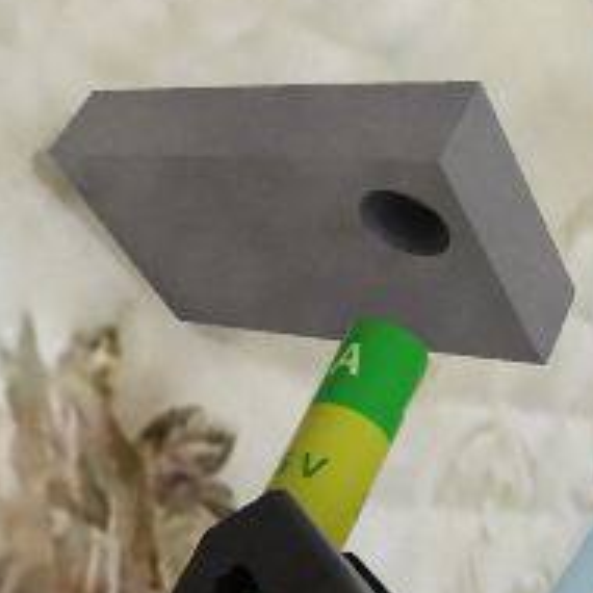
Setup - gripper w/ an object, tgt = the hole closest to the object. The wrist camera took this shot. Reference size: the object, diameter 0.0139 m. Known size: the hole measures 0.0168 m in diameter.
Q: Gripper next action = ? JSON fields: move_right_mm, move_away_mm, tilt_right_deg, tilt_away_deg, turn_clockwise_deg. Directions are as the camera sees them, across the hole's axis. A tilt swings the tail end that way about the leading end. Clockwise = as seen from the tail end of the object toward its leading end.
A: {"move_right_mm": -6.8, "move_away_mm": 2.5, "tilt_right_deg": 0, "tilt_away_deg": 6, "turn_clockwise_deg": 0}

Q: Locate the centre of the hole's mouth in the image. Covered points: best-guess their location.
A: x=404, y=224

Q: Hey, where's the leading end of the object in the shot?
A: x=391, y=342

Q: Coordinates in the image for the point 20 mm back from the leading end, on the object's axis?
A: x=342, y=441

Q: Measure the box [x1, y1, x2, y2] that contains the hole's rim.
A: [358, 190, 450, 256]

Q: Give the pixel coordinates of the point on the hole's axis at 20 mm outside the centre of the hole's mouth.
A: x=356, y=316

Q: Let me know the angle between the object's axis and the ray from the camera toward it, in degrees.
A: 56.1

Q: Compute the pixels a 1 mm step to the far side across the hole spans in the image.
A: 3.2

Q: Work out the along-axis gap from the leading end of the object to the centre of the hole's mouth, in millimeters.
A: 22.6

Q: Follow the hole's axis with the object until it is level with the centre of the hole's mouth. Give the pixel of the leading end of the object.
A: x=444, y=235

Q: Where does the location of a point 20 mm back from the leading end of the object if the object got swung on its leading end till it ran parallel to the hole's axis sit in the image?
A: x=339, y=447
